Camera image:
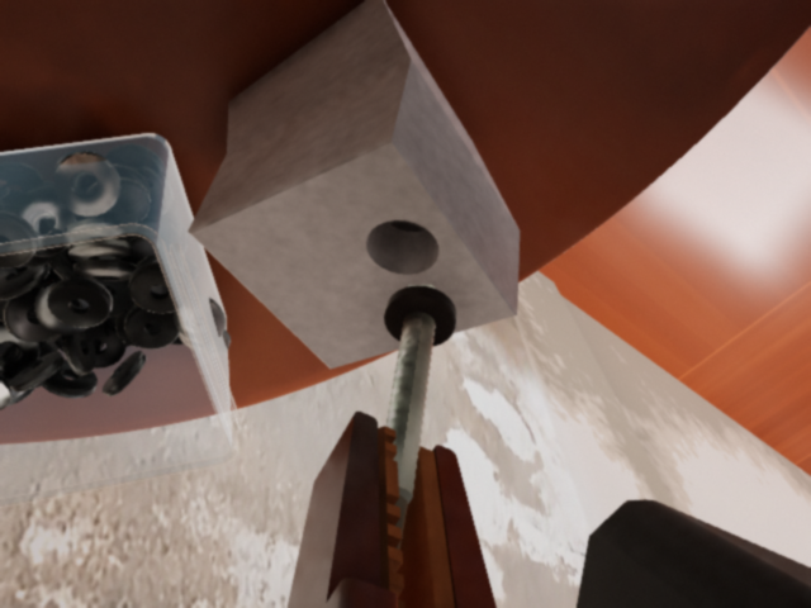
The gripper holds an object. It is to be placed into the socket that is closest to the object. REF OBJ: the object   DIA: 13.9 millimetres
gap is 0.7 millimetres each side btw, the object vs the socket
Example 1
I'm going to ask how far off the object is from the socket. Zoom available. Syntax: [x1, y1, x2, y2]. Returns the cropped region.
[230, 160, 670, 600]
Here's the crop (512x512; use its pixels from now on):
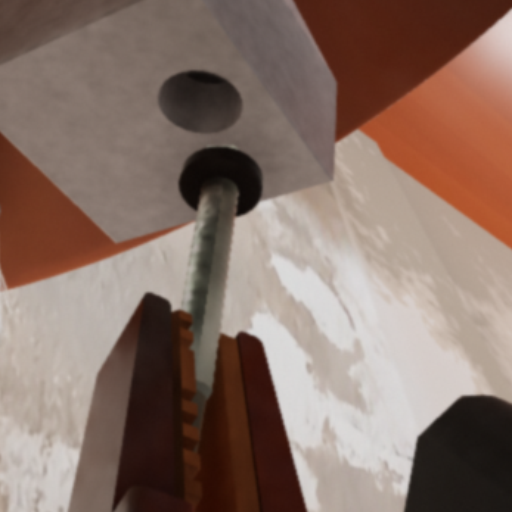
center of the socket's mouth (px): (200, 103)
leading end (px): (224, 162)
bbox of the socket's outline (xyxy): [157, 70, 242, 133]
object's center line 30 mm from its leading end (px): (203, 300)
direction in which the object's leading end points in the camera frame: [0.12, -0.67, 0.73]
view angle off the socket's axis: 44.0°
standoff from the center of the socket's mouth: 11 mm
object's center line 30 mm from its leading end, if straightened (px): (201, 312)
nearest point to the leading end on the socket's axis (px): (191, 149)
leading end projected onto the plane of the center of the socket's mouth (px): (231, 115)

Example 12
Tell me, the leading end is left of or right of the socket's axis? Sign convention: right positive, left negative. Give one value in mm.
6

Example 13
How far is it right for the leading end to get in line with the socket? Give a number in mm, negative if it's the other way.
-6

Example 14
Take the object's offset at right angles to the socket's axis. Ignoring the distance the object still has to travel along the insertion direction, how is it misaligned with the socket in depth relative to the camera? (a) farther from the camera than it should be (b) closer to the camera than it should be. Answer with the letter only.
a

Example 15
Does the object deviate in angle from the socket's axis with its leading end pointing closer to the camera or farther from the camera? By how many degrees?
farther, 5.7°

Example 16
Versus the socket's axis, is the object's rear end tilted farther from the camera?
no
